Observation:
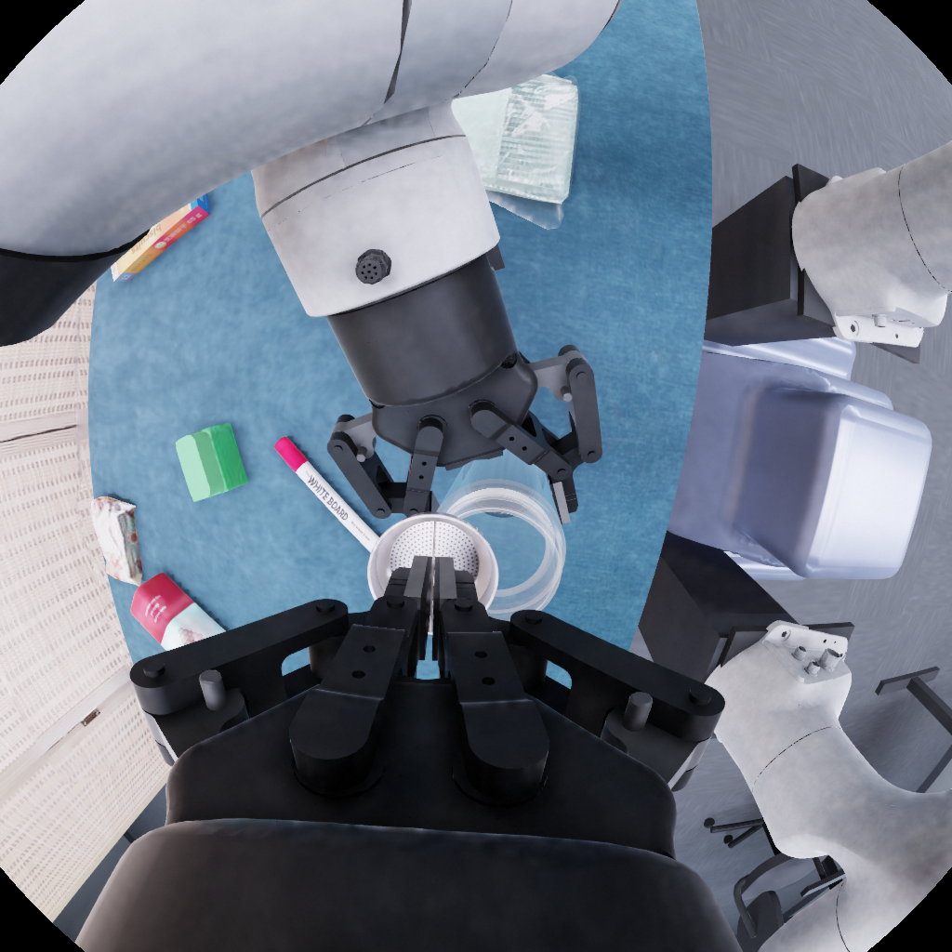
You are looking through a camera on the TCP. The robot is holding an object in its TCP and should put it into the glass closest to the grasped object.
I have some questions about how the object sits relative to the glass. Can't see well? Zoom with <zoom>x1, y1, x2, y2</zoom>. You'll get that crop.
<zoom>220, 380, 580, 740</zoom>
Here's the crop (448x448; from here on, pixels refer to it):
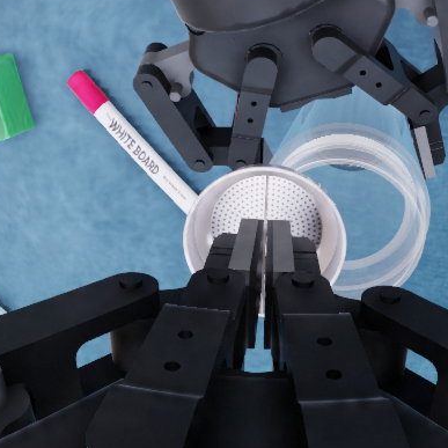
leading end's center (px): (266, 229)
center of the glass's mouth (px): (339, 237)
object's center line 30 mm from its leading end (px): (261, 267)
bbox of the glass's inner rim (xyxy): [262, 165, 416, 301]
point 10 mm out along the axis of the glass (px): (337, 250)
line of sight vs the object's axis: 21.0 deg
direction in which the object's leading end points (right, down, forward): [-0.05, -0.16, 0.99]
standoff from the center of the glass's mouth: 12.9 mm
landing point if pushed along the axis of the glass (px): (272, 214)
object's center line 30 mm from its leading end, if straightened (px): (246, 273)
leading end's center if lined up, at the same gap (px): (337, 254)
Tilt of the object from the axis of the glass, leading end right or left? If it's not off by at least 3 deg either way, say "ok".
left
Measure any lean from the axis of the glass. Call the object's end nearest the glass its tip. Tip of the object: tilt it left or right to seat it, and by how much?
Right by 7.0°
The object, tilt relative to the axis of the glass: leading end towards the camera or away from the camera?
away
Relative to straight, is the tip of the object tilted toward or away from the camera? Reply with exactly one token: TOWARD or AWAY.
AWAY
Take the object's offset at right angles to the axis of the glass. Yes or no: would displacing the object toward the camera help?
No
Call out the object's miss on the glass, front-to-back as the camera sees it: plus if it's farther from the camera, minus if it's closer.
-1.9 mm
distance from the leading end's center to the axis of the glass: 25.2 mm
